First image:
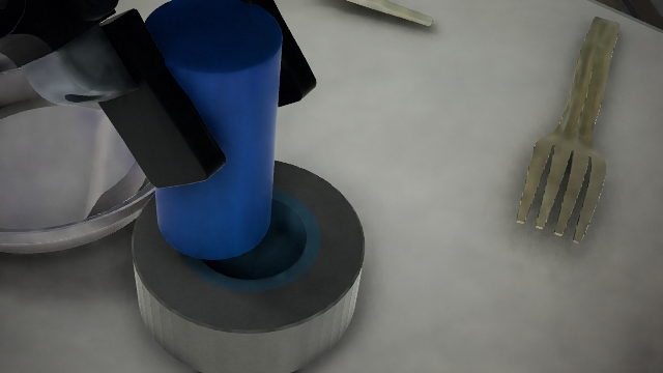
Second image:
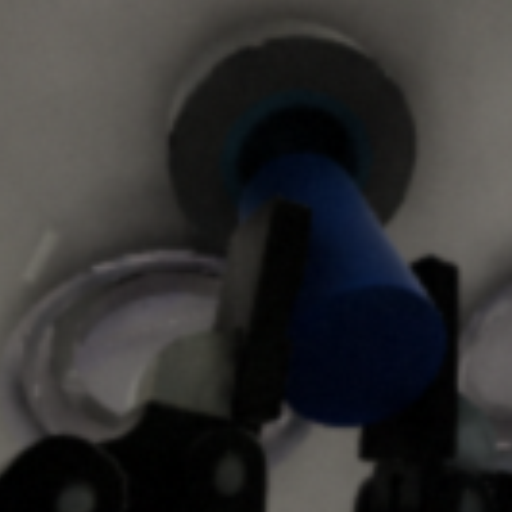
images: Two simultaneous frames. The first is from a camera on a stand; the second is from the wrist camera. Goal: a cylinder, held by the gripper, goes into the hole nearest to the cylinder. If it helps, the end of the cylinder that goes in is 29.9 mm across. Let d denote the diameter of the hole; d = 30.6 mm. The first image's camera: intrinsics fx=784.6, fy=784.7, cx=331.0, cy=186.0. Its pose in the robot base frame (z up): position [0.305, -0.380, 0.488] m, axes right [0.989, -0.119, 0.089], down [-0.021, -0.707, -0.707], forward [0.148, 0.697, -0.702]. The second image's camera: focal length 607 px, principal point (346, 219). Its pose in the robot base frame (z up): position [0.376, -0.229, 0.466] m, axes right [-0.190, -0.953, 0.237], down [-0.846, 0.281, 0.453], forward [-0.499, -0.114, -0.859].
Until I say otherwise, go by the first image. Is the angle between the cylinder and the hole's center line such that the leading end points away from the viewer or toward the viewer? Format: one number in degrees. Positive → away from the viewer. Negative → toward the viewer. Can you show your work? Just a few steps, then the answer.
Leading end at (214, 217)
50 mm back along its center line: (215, 66)
If it were straight, that would be at (211, 64)
The difference has a component of 1.7 px toward the viewer
At about 2.7 px/mm, that's 1.7 / 2.7 = 0.6 mm
Its tail end leans asin(0.6 / 50) = 1° that way, so its leading end points away from the viewer
Final answer: 1
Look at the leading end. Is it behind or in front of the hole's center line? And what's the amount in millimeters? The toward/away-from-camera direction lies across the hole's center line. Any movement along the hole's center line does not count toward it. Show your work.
The first image: leading end at (214, 217), hole at (250, 235)
The second image: leading end at (299, 208), hole at (298, 165)
Let g be the gap along the axis, d the offset away from the first image's camera, and s the offset to the right in the first image
s ≈ -9.5 mm
In the first image it looks 4.6 mm out along the axis: 0.66 g + 0.75 d + 0.03 s = 4.6
In the second image it looks -4.2 mm across the axis (right is positive): -0.98 d + 0.19 s = -4.2
Solving: g = 4.6 mm, d = 2.4 mm
Final answer: behind, 2.4 mm
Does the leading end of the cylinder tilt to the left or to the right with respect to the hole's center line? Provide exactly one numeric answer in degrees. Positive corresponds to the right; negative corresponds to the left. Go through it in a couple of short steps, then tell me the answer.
Leading end at (214, 217)
50 mm back along its center line: (215, 66)
If it were straight, that would be at (211, 64)
The difference has a component of 4.2 px to the right
At about 4.55 px/mm, that's 4.2 / 4.55 = 0.9 mm
Its tail end leans asin(0.9 / 50) = 1° that way, so its leading end points to the left
Final answer: -1
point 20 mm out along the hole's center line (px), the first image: (251, 182)
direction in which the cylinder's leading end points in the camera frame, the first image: [-0.11, 0.70, 0.71]
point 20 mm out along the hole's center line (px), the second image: (313, 199)
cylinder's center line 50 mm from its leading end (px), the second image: (349, 325)
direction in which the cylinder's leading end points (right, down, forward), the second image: [-0.25, -0.43, 0.87]
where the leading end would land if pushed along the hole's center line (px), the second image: (296, 200)
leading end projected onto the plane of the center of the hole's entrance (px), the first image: (214, 228)
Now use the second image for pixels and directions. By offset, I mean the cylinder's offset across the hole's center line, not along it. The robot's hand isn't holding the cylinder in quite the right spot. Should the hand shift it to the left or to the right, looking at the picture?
It should shift it to the right.
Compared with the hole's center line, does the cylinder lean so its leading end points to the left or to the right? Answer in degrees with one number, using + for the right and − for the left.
-1
